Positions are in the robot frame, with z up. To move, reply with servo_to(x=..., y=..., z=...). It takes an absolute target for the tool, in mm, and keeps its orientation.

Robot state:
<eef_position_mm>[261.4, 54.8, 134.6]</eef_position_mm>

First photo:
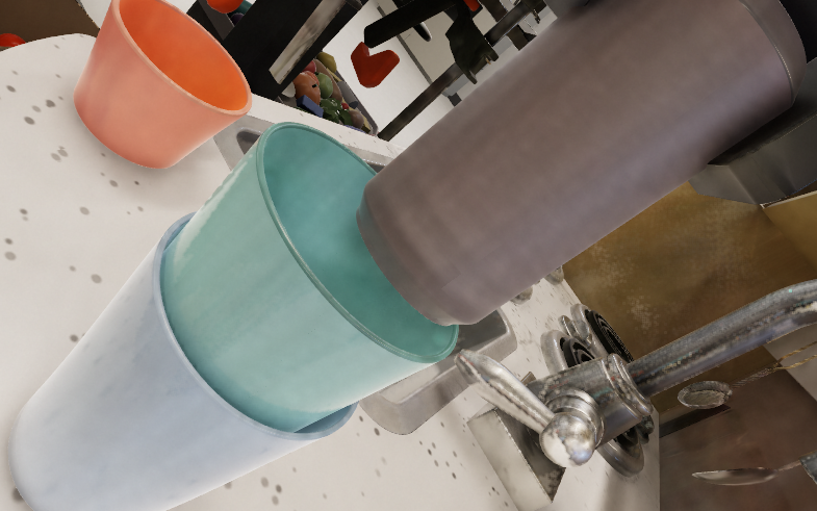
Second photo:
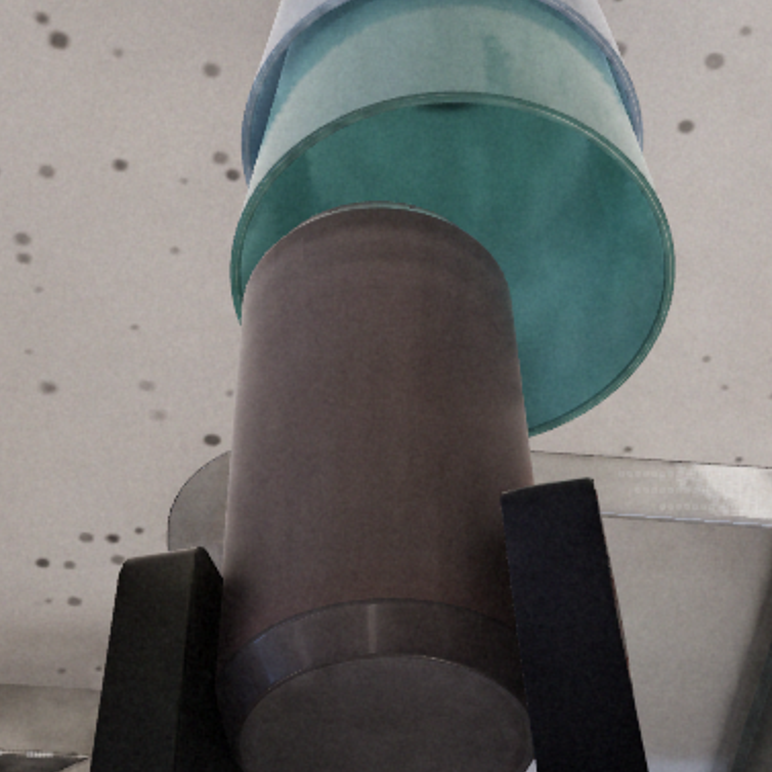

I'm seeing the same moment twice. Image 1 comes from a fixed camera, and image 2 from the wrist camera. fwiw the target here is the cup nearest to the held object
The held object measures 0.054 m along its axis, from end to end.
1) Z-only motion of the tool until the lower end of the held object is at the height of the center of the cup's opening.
servo_to(x=261.4, y=54.8, z=131.0)
